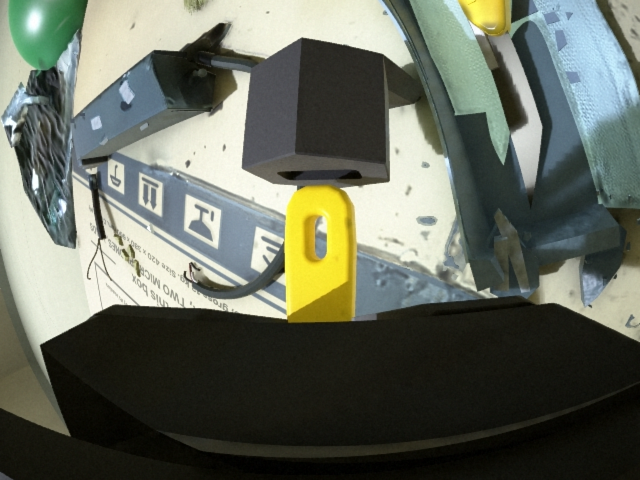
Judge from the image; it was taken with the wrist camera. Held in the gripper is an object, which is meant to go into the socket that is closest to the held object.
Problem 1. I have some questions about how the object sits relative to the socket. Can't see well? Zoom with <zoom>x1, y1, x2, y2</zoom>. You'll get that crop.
<zoom>180, 150, 410, 380</zoom>
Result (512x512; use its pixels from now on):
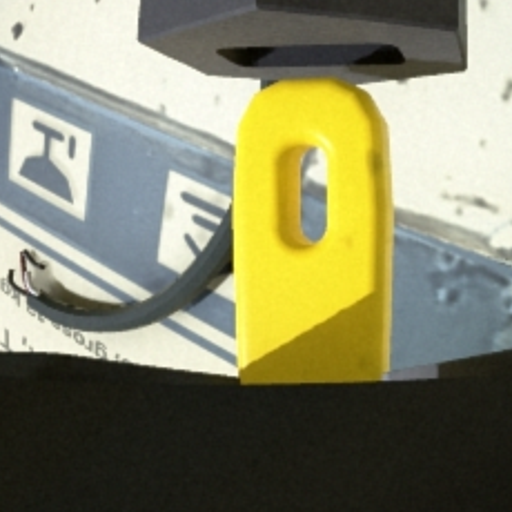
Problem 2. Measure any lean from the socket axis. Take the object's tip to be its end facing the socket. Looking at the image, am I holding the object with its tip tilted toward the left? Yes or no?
Yes
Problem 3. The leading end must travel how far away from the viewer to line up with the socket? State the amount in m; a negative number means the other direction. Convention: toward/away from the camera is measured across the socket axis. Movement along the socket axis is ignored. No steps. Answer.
-0.0004
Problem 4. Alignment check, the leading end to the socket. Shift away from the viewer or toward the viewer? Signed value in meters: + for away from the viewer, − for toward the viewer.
-0.0004
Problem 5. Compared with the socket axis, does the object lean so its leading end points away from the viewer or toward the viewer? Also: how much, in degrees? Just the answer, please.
0.4 deg toward
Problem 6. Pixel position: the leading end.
(313, 81)
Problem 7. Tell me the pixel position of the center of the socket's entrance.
(311, 56)
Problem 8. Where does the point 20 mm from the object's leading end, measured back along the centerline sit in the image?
(313, 210)
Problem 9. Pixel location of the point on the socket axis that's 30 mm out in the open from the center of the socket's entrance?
(305, 250)
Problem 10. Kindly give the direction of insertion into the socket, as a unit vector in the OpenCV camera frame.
[0.03, -1.00, 0.02]
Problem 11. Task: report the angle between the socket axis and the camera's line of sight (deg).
77.5
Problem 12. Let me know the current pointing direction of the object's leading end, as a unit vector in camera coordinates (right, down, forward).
[0.00, -1.00, 0.01]
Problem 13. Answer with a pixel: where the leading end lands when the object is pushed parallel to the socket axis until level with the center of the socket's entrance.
(313, 56)
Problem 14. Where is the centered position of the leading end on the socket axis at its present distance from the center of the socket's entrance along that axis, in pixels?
(311, 80)
